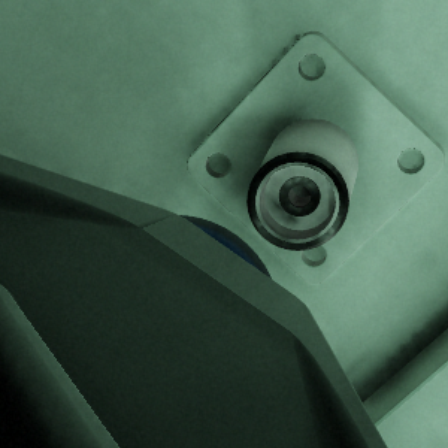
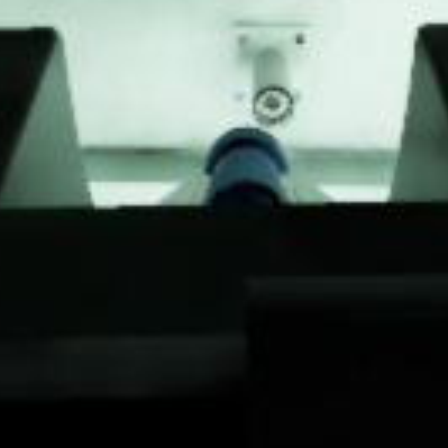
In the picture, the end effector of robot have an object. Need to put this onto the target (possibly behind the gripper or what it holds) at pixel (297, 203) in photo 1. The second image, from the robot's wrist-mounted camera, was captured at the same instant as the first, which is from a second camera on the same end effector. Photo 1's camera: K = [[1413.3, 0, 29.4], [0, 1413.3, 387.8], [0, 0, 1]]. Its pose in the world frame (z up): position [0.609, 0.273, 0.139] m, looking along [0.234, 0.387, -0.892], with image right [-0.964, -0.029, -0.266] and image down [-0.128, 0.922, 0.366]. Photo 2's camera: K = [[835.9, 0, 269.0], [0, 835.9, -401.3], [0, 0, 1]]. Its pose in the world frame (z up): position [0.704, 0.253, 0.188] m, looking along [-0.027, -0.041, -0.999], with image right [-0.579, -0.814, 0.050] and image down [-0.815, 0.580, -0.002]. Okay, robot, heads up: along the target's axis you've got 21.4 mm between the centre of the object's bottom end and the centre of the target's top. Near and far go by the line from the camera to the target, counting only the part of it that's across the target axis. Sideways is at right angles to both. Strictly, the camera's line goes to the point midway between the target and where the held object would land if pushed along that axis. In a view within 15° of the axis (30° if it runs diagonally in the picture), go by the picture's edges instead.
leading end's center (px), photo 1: (181, 311)
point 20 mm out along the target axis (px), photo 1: (269, 274)
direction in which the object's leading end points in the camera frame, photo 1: [0.34, -0.33, 0.88]
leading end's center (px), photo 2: (246, 168)
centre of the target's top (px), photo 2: (273, 108)
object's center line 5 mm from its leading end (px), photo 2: (246, 186)
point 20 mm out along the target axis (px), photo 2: (279, 178)
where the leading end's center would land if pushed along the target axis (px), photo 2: (243, 94)
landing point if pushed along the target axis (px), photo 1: (224, 231)
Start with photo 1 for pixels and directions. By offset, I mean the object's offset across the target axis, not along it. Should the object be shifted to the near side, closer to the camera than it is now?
Yes
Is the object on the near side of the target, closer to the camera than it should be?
No
